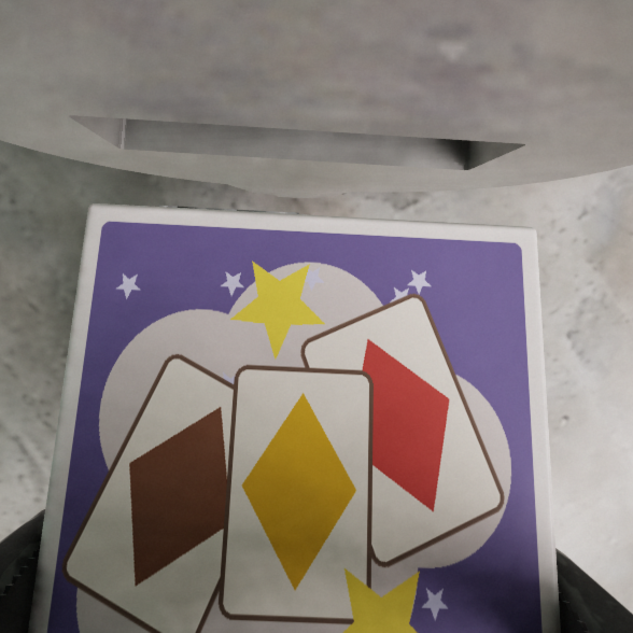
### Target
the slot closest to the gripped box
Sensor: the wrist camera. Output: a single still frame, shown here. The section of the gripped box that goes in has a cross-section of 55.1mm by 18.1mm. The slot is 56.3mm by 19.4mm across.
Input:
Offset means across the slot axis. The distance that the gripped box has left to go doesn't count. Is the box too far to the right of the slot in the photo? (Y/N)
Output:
Y
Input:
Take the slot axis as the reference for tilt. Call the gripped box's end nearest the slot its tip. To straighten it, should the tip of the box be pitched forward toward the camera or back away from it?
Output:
The tip should be pitched forward toward the camera.
